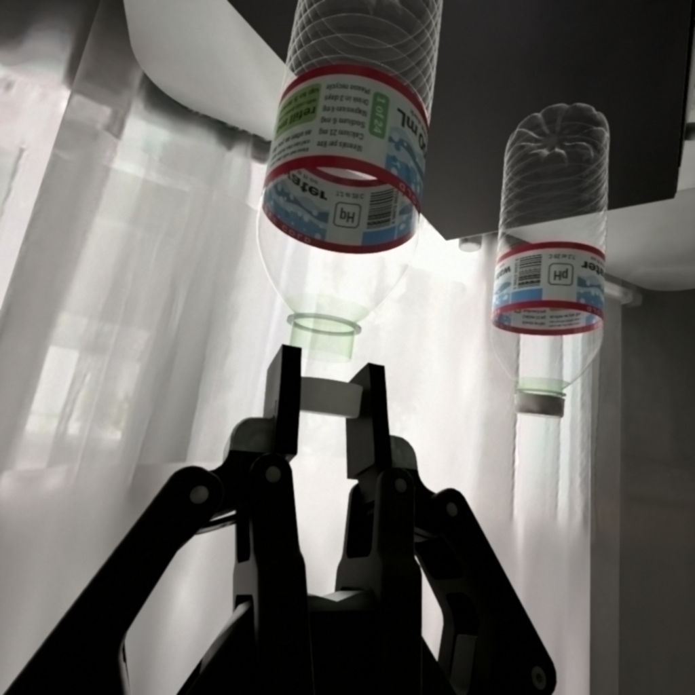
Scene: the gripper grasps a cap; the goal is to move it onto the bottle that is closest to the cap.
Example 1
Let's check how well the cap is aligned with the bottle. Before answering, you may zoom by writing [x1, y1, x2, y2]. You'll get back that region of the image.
[260, 290, 420, 450]
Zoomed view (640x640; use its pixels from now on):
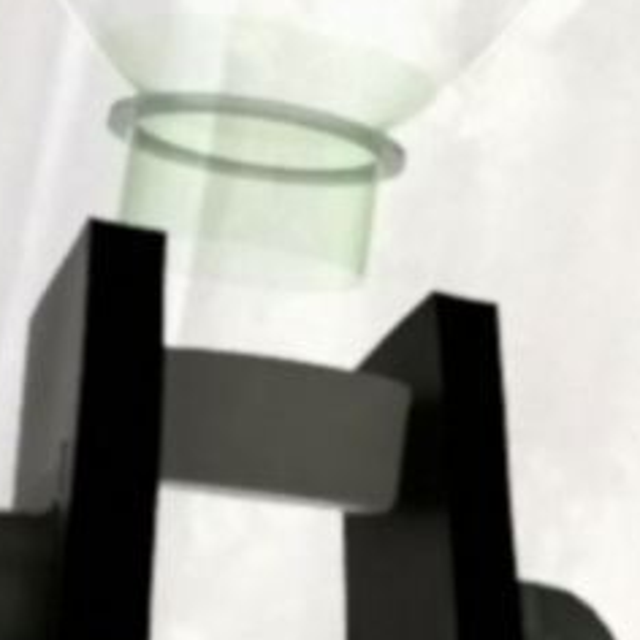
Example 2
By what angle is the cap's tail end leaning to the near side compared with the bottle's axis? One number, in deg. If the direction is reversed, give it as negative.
1
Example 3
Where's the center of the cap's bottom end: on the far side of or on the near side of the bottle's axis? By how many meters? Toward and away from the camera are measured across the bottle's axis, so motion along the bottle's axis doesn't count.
0.0007 m to the far side
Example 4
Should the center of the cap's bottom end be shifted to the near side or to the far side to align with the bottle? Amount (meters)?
0.0007 m to the near side
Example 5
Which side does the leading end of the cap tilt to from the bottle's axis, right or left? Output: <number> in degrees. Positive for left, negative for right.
1
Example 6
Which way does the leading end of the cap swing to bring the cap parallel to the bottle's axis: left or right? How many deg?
1° right
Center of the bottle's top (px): (255, 151)
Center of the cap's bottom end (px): (261, 372)
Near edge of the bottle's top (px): (259, 112)
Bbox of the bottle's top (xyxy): [105, 106, 405, 190]
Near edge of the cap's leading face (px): (266, 354)
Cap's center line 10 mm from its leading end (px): (246, 481)
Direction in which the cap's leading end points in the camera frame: [0.12, -0.97, 0.21]
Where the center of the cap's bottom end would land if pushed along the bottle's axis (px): (293, 159)
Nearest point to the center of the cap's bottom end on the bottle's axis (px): (222, 366)
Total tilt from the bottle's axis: 1°
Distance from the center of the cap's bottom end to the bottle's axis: 0.0037 m
